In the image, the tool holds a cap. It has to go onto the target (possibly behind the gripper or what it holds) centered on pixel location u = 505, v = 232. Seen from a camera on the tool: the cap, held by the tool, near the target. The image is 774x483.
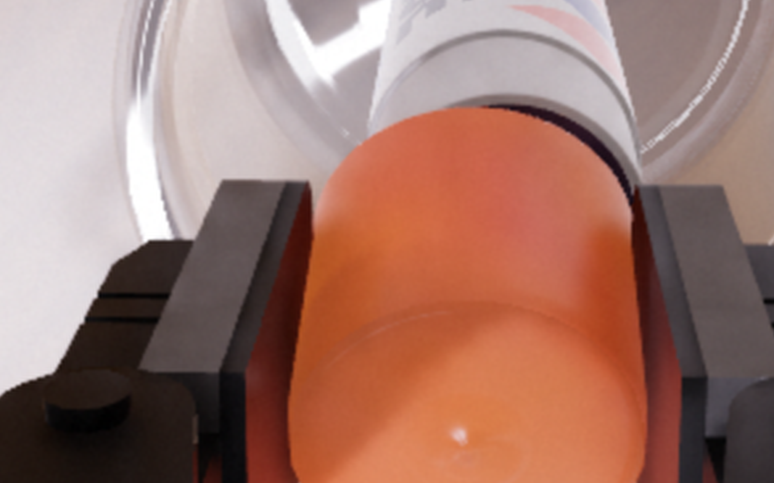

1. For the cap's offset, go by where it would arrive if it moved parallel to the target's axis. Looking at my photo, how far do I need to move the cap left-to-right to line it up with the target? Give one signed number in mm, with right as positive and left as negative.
+3 mm

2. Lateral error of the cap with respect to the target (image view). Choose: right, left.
Left

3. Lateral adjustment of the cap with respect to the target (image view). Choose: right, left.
Right

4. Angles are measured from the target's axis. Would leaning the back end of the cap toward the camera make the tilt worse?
No

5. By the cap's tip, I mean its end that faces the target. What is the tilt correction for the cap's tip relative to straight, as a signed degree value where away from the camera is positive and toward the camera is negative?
+15°

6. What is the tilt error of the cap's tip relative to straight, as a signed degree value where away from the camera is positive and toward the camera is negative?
-15°
